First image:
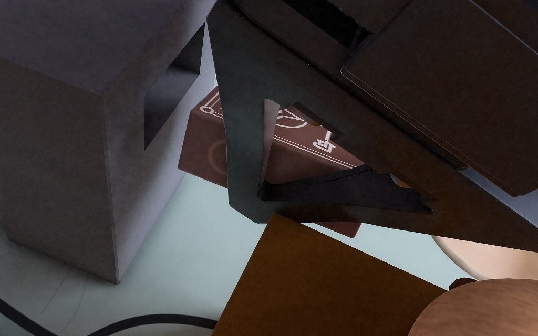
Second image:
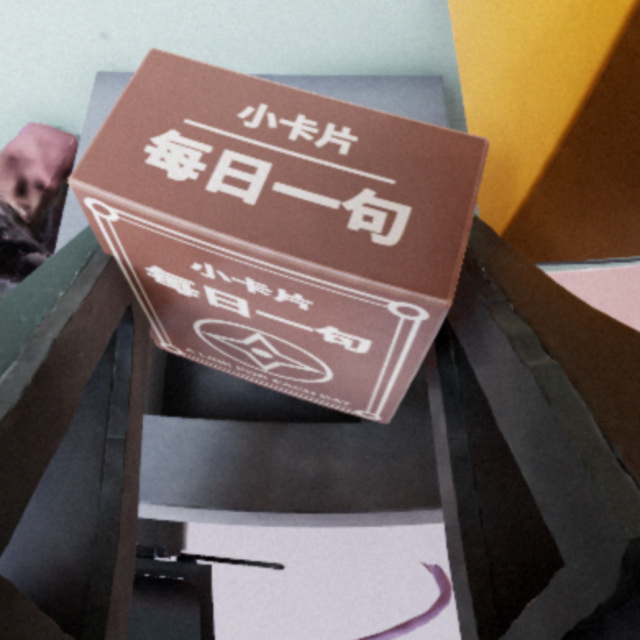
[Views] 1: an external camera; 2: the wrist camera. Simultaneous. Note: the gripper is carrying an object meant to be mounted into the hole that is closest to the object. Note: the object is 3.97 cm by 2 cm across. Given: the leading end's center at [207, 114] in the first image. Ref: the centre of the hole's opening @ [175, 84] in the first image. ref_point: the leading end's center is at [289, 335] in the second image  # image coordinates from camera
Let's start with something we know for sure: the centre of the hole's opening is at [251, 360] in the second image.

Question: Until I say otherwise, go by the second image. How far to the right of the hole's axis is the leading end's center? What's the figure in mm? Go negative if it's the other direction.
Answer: 7.3

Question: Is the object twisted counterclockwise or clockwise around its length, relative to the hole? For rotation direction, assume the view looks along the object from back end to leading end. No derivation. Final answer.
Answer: Clockwise

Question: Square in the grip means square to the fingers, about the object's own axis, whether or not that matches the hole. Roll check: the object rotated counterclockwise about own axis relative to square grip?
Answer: No

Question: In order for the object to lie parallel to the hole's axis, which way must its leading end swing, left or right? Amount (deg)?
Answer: 0°

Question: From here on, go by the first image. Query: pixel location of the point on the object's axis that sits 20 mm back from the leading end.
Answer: [266, 137]

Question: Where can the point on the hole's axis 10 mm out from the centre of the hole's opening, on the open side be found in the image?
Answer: [203, 95]

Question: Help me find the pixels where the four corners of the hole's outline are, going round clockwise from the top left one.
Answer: [205, 20], [199, 74], [143, 152], [143, 97]

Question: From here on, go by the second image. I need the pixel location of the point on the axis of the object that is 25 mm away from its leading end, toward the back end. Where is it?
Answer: [286, 278]

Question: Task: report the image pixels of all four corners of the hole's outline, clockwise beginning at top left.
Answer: [142, 297], [368, 303], [371, 422], [128, 413]

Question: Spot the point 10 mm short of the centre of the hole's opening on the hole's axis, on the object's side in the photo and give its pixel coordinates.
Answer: [247, 344]

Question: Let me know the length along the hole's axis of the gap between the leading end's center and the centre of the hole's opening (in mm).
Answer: 14.5

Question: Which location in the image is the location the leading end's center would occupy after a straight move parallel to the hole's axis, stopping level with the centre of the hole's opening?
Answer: [291, 360]

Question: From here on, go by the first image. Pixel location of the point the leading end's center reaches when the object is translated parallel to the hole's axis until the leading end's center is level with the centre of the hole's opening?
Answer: [165, 98]

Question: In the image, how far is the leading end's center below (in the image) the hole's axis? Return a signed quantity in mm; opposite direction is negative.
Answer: 5.4

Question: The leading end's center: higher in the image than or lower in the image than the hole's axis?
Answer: Lower
